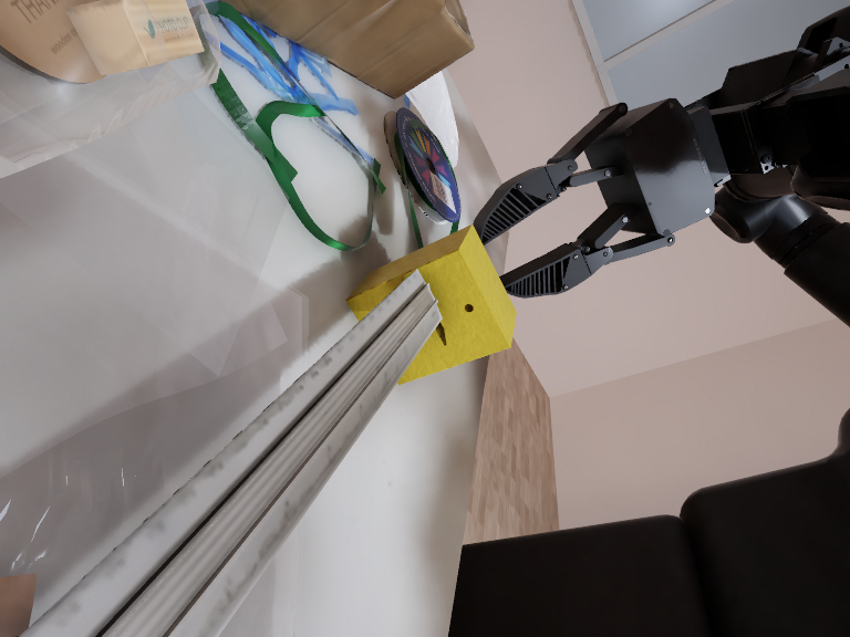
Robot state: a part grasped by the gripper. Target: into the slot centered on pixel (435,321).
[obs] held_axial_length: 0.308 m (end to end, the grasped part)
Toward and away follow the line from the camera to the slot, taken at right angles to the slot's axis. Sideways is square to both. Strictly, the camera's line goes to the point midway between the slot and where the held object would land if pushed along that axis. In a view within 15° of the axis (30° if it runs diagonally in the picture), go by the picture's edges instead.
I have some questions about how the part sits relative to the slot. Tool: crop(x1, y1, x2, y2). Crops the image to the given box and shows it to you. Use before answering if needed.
crop(230, 190, 530, 490)
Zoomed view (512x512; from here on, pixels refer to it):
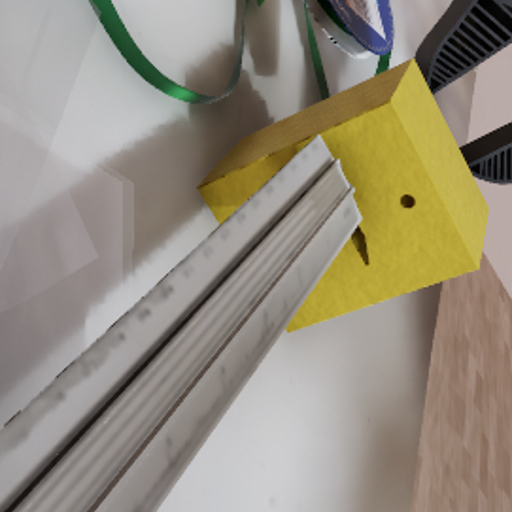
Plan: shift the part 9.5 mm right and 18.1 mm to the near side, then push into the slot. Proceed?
Not yet. That move goes the wrong way. Swing the part's back end 5° right, pivoting on its leading end. Shift the part 9.5 mm right and 18.1 mm to the far side. Then slide it straight in.
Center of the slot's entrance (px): (350, 224)
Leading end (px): (342, 176)
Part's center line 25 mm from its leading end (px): (318, 204)
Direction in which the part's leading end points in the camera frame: [0.30, -0.39, 0.87]
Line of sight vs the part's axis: 27°
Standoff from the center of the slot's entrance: 5.5 mm
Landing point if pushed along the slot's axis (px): (346, 169)
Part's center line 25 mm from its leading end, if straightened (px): (323, 210)
